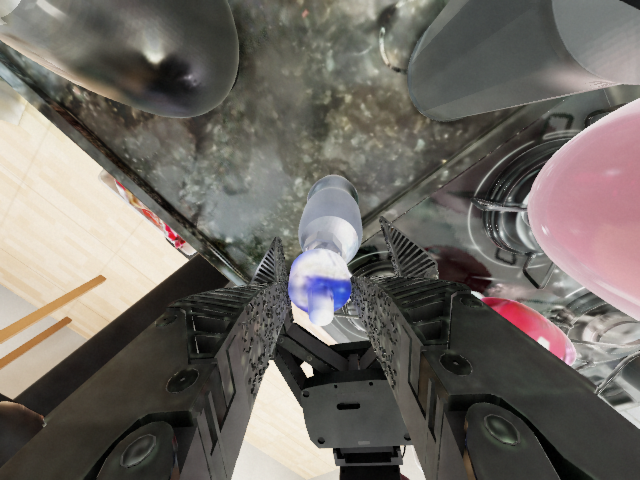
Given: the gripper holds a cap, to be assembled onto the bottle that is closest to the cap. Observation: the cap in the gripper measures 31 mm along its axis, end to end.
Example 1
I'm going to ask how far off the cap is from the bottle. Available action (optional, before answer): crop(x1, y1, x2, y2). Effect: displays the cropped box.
crop(220, 220, 340, 340)
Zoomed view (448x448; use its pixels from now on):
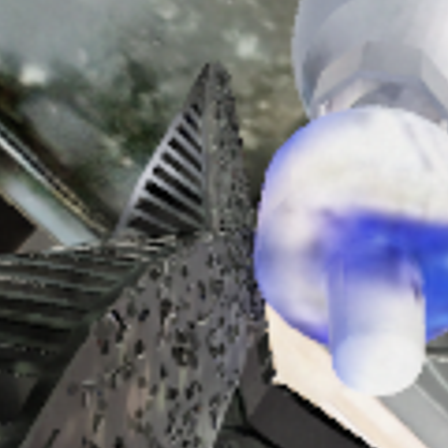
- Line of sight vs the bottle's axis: 28°

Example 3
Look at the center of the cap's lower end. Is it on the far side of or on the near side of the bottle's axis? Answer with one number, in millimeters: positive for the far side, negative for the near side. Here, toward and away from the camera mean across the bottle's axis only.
0.3
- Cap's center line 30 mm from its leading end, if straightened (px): [349, 348]

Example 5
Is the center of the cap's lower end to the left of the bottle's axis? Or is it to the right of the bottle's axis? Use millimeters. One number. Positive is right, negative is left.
-0.3
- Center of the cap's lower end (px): [370, 198]
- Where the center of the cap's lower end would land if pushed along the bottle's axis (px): [378, 140]

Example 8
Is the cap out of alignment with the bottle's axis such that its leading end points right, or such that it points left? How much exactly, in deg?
Left, 6°

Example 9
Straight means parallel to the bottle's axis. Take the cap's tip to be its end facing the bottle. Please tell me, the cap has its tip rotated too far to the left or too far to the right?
Too far to the left.

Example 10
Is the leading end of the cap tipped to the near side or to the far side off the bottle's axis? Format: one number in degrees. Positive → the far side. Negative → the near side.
-2
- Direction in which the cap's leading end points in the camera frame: [-0.03, -0.43, 0.90]
